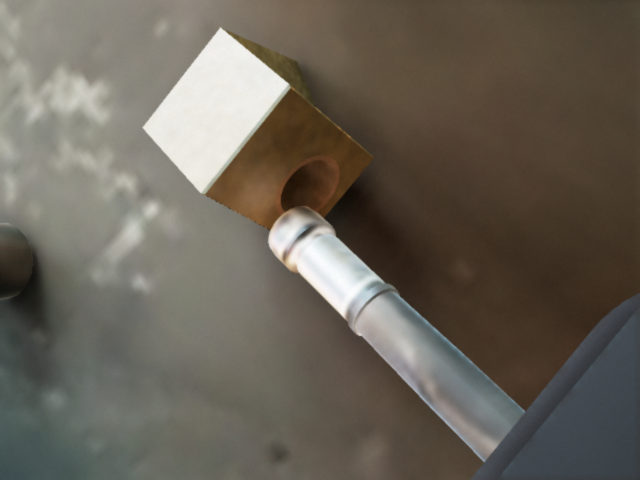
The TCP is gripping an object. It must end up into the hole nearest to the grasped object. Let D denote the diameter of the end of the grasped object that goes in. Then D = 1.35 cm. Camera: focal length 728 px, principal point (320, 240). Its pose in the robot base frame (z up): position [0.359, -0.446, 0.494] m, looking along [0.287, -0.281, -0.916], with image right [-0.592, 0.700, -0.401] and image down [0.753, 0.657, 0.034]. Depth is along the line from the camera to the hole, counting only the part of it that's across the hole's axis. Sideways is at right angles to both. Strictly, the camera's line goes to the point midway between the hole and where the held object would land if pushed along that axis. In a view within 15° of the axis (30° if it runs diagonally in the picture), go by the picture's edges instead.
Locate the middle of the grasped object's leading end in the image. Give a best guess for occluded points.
(289, 227)
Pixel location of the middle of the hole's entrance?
(308, 188)
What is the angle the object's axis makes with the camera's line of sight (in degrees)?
52°
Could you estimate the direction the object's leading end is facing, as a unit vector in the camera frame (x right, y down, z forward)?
[-0.59, -0.56, 0.58]
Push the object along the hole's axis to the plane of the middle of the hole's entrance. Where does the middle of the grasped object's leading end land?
(273, 210)
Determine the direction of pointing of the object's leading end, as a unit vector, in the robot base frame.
[0.09, -0.95, -0.31]
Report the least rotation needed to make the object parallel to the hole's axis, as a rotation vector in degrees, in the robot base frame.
[0, 0, -1]
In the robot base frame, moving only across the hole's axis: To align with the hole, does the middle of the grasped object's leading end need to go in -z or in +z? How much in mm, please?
-z, 6.2 mm
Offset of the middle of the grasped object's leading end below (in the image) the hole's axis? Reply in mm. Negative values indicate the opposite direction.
9.5
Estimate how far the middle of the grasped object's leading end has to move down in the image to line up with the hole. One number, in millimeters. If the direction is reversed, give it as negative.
-9.5
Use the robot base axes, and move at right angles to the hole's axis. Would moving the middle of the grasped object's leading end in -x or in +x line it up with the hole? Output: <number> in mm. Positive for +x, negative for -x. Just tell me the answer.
-8.0
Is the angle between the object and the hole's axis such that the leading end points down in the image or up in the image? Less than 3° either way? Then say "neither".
neither
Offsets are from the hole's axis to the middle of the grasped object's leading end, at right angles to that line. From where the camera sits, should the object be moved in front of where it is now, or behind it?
behind
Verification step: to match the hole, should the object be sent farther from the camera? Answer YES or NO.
YES
